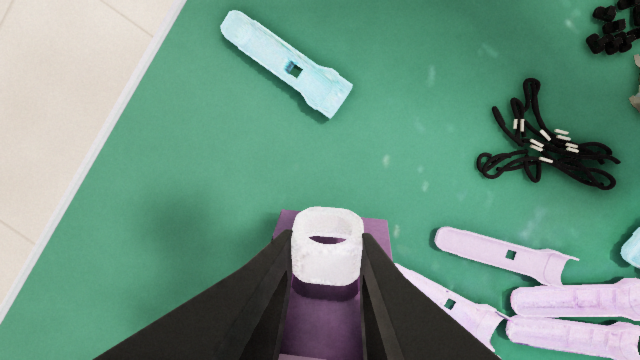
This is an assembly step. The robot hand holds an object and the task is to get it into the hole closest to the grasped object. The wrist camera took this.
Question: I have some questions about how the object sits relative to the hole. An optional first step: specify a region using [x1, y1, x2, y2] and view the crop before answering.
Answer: [210, 180, 390, 360]
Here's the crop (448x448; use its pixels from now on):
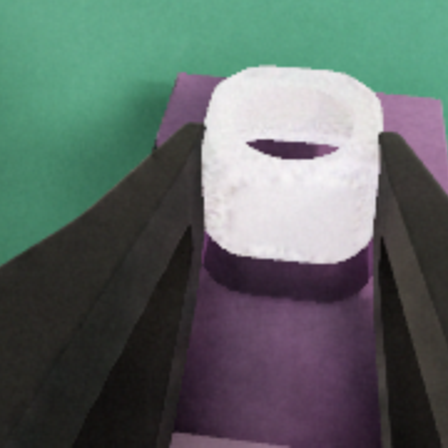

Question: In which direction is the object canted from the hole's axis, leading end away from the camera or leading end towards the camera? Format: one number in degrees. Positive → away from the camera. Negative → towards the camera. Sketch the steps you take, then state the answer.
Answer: If it were straight, the object would be seen about 44° from end-on
It's seen about 44° from end-on
Its rear end leans 44 - 44 = 0°
Answer: 0

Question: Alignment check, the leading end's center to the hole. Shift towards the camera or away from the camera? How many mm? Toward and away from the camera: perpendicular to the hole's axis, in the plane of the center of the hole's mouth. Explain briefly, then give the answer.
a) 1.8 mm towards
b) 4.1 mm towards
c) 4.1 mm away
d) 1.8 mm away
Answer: Leading end at (290, 192), hole at (289, 225)
Gap along the axis ≈ 12.2 mm
Pushed straight in, it lands at (286, 245)
Its miss has a component of 19.4 px towards the camera
Scale that way ≈ 4.69 px/mm
Offset = 19.4 / 4.69 = 4.1 mm
Answer: c

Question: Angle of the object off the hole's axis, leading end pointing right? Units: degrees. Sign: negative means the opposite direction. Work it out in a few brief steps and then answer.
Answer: Leading end at (290, 192)
10 mm back along its center line: (292, 145)
If it were straight, that would be at (294, 145)
The difference has a component of 2.0 px left
At about 6.63 px/mm, that's 2.0 / 6.63 = 0.3 mm
Its rear end leans asin(0.3 / 10) = 2° that way, so its leading end points right
Answer: 2
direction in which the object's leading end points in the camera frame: [-0.02, 0.85, 0.52]
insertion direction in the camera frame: [-0.05, 0.85, 0.53]
